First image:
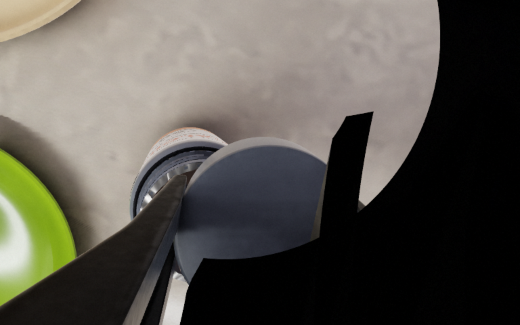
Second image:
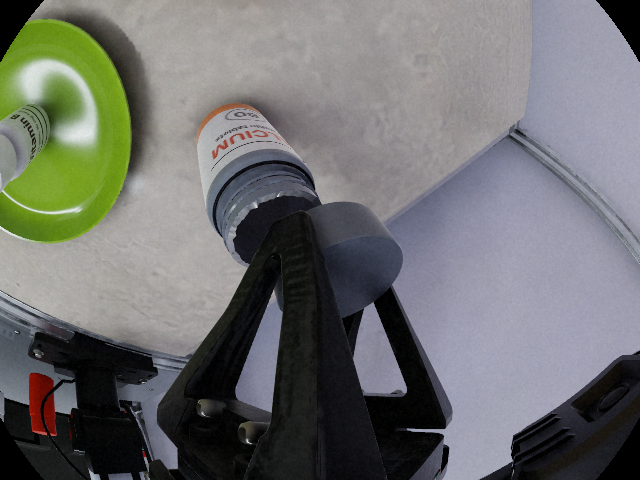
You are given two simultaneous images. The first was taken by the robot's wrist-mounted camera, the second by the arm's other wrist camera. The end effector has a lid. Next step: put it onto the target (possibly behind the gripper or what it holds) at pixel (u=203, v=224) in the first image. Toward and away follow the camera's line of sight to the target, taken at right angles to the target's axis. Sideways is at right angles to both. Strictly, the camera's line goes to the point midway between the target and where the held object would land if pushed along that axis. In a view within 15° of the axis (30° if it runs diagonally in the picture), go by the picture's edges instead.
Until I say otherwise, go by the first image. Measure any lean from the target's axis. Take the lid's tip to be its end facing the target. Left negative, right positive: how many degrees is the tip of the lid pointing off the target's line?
8°
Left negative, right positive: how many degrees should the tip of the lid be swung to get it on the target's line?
-8°
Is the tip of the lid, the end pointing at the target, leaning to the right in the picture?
Yes
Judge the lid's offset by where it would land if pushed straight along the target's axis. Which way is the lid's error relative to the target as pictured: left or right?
Right
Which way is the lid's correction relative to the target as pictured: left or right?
Left
